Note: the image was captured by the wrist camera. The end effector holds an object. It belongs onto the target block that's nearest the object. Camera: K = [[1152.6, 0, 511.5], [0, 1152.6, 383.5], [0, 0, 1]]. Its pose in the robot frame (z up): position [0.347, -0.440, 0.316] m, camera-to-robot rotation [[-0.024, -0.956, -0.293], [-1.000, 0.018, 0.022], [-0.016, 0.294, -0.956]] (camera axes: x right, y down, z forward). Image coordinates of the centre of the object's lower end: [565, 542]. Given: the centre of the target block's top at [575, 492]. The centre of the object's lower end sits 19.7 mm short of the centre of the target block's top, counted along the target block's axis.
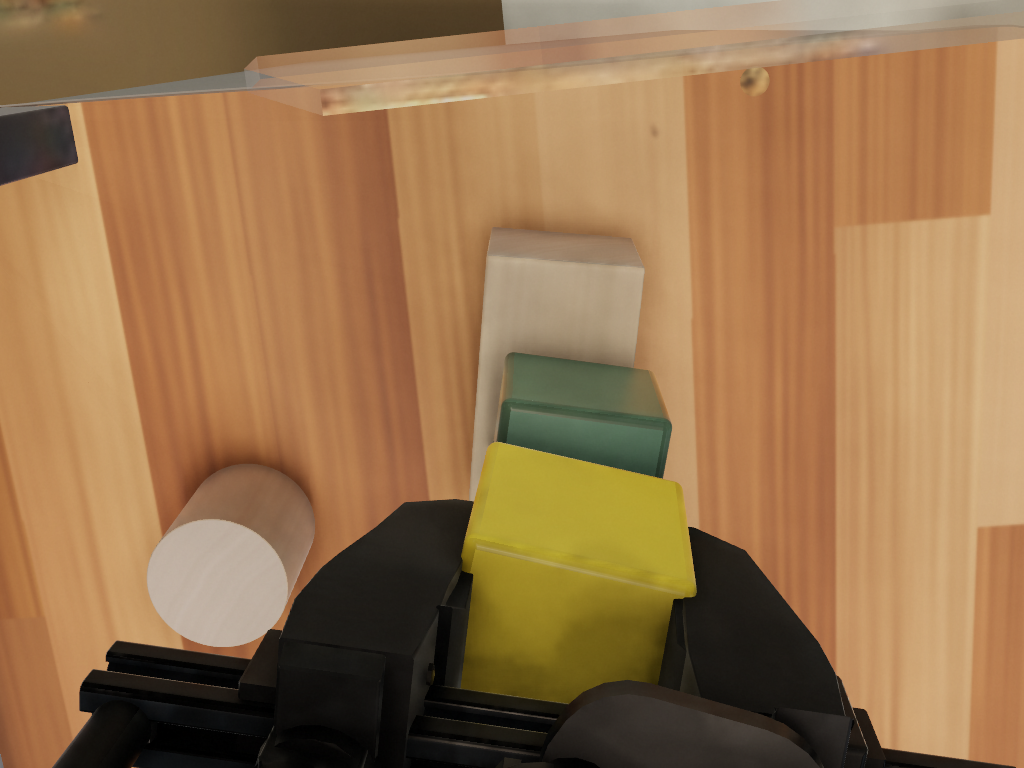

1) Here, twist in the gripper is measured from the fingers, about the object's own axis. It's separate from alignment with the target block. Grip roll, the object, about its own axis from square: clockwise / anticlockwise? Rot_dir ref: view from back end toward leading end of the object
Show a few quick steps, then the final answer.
Across its leading end, its midline runs from [471, 521] to [660, 563]
Square in the fingers, that would run from [469, 529] to [662, 555]
So it's rolled about 6° clockwise
Final answer: clockwise
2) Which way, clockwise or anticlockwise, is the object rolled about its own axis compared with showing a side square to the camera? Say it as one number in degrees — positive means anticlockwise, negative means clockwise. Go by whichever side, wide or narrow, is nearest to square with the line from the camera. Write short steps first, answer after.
Across its leading end, its midline runs from [471, 521] to [660, 563]
Square to the camera, that would run from [469, 534] to [663, 550]
So it's rolled about 9° clockwise
Final answer: -9
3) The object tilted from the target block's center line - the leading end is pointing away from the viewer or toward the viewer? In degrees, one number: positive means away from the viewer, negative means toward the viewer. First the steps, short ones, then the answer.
Leading end at [565, 542]
30 mm back along its center line: [557, 656]
If it were straight, that would be at [572, 646]
The difference has a component of 9.5 px away from the viewer
At about 7.21 px/mm, that's 9.5 / 7.21 = 1.3 mm
Its back end leans asin(1.3 / 30) = 2° that way, so its leading end points toward the viewer
Final answer: -2
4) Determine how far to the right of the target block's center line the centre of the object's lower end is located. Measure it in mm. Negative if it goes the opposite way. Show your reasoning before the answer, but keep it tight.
Leading end at [565, 542], target block at [575, 492]
Gap along the axis ≈ 19.7 mm
Pushed straight on, it lands at [562, 491]
Its miss has a component of 13.0 px to the left
Scale that way ≈ 6.1 px/mm
Offset = 13.0 / 6.1 = 2.1 mm
Final answer: -2.1
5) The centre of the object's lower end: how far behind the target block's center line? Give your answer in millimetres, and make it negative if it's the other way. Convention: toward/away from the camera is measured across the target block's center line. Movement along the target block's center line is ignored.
-0.3
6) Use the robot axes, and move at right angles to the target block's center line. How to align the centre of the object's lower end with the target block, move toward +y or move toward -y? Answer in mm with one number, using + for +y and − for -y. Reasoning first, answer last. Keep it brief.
Move to the right ≈ 2.1 mm, along [0.07, -1.00, 0.00]
Move away from the viewer ≈ 0.3 mm, along [-1.00, -0.07, 0.00]
y: 2.1 × -1.0 + 0.3 × -0.07 = -2.1 mm
Final answer: -2.1
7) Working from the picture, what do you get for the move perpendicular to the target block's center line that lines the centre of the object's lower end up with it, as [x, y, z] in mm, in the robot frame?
[-0.2, -2.2, 0.0]
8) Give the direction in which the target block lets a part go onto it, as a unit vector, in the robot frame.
[0.00, 0.00, -1.00]
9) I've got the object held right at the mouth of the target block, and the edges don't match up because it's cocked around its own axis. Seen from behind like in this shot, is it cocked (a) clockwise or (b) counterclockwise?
a
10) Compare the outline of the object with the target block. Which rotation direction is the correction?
Counterclockwise
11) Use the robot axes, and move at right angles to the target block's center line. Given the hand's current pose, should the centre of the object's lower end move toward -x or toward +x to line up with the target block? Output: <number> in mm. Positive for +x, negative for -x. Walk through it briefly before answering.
Move to the right ≈ 2.1 mm, along [0.07, -1.00, 0.00]
Move away from the viewer ≈ 0.3 mm, along [-1.00, -0.07, 0.00]
x: 2.1 × 0.07 + 0.3 × -1.0 = -0.2 mm
Final answer: -0.2
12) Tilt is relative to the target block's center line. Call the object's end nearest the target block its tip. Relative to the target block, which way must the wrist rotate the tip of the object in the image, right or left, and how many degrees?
Left, 4 degrees
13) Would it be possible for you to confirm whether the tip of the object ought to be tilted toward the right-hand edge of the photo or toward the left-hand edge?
It ought to be tilted toward the left-hand edge.
